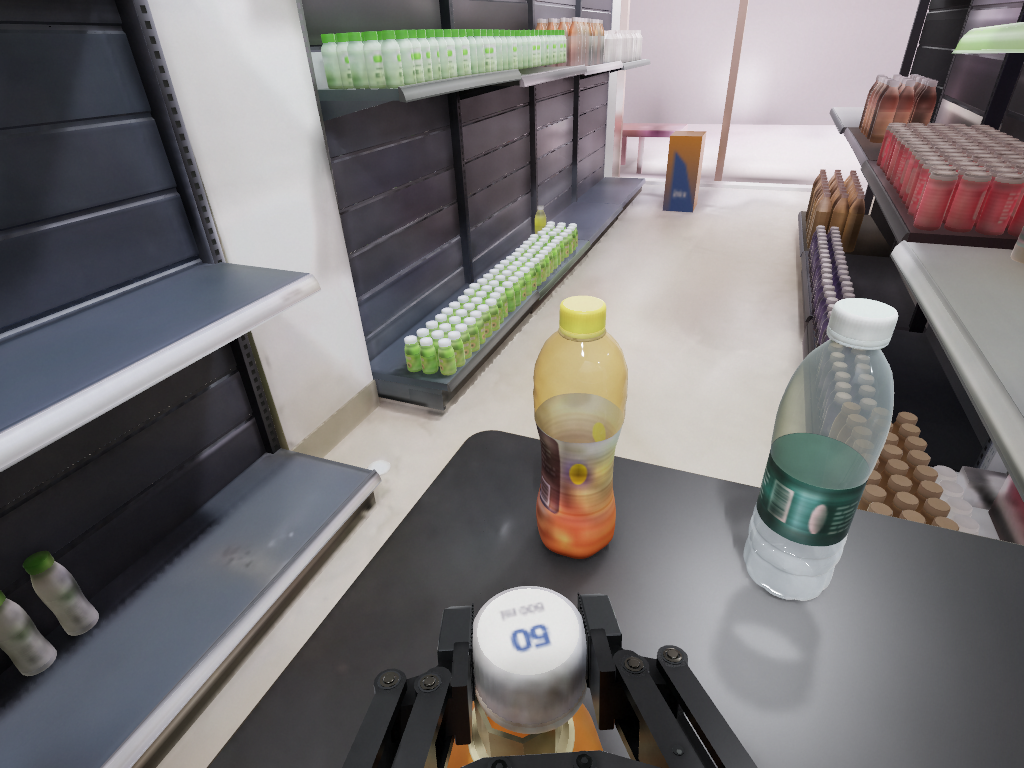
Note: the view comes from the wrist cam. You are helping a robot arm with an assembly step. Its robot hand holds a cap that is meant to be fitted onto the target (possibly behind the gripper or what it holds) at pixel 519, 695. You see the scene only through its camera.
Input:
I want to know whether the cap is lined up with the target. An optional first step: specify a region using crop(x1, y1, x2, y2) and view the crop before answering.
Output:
crop(410, 558, 620, 768)
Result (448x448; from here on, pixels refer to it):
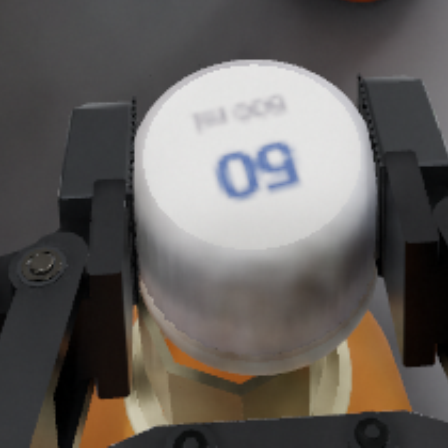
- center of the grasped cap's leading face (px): [257, 255]

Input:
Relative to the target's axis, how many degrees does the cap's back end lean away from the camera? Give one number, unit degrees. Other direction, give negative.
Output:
4

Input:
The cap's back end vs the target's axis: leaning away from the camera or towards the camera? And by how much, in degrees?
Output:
away, 4°
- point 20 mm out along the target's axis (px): [227, 206]
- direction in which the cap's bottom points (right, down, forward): [0.05, 0.89, 0.46]
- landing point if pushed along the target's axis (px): [258, 290]
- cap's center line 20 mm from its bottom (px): [251, 153]
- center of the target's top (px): [232, 293]
